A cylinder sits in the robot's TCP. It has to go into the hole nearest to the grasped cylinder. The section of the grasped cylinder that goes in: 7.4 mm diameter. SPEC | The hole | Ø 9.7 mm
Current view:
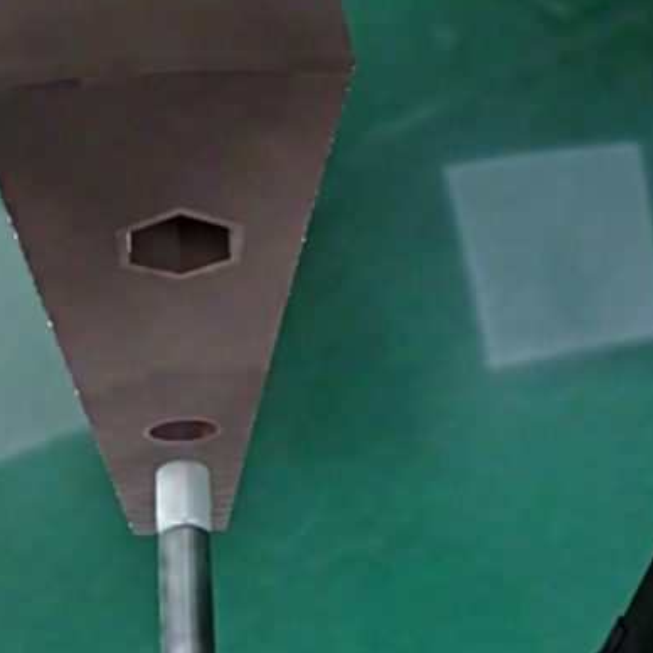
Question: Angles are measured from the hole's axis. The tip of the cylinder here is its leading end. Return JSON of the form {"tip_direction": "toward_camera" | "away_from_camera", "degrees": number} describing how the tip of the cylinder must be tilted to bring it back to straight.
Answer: {"tip_direction": "toward_camera", "degrees": 12}
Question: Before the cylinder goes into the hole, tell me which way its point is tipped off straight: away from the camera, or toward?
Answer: Away
